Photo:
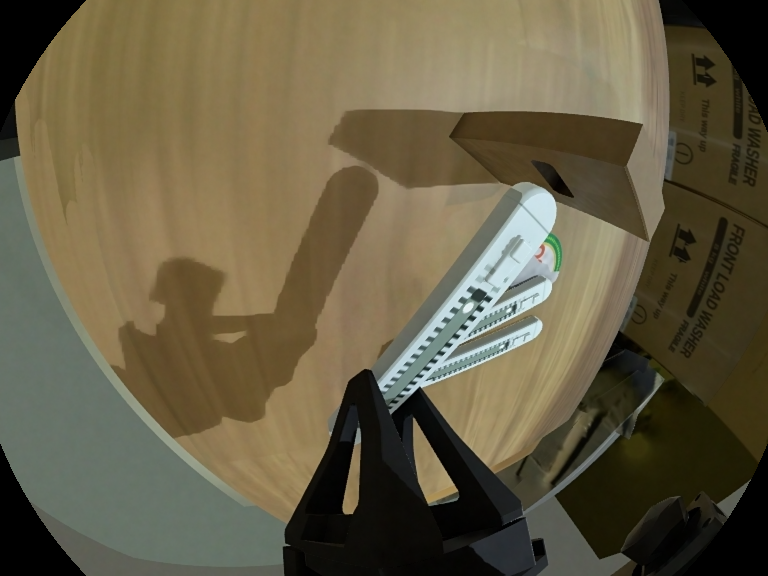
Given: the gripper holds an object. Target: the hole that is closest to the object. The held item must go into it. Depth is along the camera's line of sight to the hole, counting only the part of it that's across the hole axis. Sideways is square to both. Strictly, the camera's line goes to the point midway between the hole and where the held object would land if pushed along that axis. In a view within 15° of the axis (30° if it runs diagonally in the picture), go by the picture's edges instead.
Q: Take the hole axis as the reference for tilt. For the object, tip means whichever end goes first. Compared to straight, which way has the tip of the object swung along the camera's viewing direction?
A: Toward the camera
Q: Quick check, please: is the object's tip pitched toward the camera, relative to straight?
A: Yes
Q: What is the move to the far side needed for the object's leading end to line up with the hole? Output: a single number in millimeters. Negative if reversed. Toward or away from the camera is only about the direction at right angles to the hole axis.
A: +21.3
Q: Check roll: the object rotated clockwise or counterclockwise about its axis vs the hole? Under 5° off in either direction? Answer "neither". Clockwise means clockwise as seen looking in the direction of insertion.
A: neither
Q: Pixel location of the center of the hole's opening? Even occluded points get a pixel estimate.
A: (553, 179)
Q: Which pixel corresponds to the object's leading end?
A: (544, 190)
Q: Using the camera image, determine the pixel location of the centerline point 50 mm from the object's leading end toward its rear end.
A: (463, 297)
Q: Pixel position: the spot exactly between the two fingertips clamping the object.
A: (383, 380)
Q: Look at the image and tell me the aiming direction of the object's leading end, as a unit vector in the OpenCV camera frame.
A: [0.54, -0.76, -0.36]
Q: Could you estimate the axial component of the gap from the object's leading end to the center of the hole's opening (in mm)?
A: 13.7 mm
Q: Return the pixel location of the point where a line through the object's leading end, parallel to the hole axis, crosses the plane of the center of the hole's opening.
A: (560, 161)
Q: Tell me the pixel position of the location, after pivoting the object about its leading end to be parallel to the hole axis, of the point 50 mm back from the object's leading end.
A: (470, 305)
